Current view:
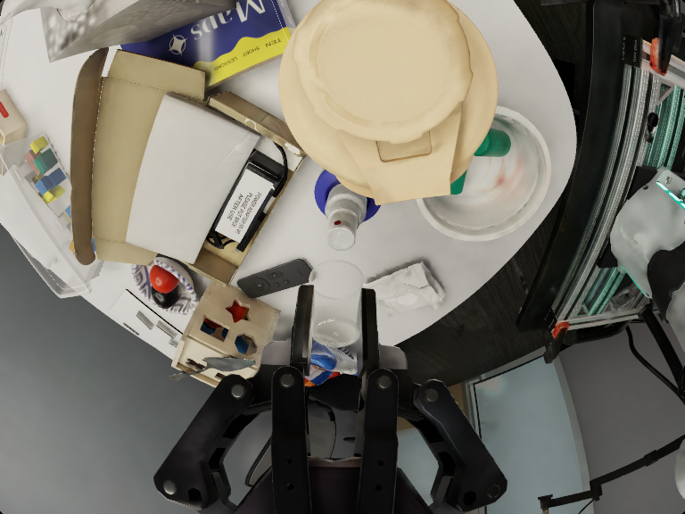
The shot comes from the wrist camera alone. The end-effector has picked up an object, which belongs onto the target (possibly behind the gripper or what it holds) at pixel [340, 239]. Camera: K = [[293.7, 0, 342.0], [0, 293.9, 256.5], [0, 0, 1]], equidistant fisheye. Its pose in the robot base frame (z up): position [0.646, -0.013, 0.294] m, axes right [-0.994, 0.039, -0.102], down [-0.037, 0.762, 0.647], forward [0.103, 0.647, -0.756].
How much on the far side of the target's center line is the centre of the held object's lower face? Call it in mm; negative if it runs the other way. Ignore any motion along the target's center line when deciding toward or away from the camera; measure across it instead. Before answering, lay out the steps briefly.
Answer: Leading end at (336, 280), target at (340, 239)
Gap along the axis ≈ 32.9 mm
Pushed straight on, it lands at (343, 240)
Its miss has a component of 0.2 px farther from the camera
Scale that way ≈ 1.35 px/mm
Offset = 0.2 / 1.35 = 0.1 mm
Final answer: +0.1

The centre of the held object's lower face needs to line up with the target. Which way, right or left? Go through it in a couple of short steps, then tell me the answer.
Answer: Leading end at (336, 280), target at (340, 239)
Gap along the axis ≈ 32.9 mm
Pushed straight on, it lands at (343, 240)
Its miss has a component of 2.8 px right
Scale that way ≈ 1.71 px/mm
Offset = 2.8 / 1.71 = 1.6 mm
Final answer: Left

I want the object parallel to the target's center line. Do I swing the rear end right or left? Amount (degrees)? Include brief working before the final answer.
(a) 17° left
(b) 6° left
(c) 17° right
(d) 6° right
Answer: Leading end at (336, 280)
30 mm back along its center line: (336, 328)
If it were straight, that would be at (328, 329)
The difference has a component of 7.5 px right
At about 2.32 px/mm, that's 7.5 / 2.32 = 3.2 mm
Its rear end leans asin(3.2 / 30) = 6° that way, so its leading end points left
Final answer: b

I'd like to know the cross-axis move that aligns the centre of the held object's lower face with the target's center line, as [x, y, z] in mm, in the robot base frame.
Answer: [1.6, -0.4, 0.0]

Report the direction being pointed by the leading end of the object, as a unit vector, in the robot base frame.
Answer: [0.11, 0.01, -0.99]

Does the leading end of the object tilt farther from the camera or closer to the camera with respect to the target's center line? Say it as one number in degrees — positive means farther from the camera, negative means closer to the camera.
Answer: +2
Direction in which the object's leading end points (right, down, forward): [-0.01, -0.64, 0.77]
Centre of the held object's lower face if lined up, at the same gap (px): (333, 279)
